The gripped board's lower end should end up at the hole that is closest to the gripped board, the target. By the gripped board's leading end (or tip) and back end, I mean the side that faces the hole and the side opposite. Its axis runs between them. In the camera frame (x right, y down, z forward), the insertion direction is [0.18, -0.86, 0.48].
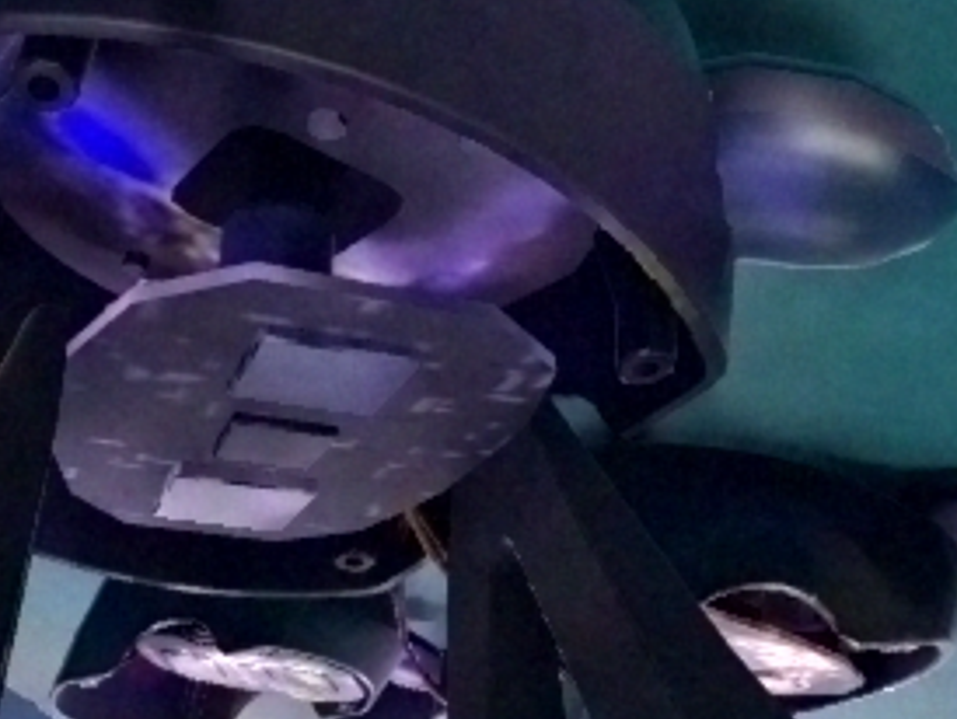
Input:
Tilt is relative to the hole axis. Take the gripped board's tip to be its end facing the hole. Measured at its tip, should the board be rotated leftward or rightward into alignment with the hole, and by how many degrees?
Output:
Rightward, 7°
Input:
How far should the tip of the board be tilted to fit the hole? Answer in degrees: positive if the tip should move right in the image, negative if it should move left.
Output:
+7°
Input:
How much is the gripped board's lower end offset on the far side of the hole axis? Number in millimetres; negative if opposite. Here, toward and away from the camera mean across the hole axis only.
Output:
0
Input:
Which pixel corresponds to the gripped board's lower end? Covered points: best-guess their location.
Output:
(277, 224)
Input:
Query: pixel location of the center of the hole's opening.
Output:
(283, 200)
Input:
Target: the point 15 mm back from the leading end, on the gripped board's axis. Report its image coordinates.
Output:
(271, 351)
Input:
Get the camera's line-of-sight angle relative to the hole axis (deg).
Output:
57
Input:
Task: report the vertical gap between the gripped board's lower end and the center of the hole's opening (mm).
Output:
3
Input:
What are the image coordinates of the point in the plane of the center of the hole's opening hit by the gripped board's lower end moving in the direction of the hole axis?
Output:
(282, 199)
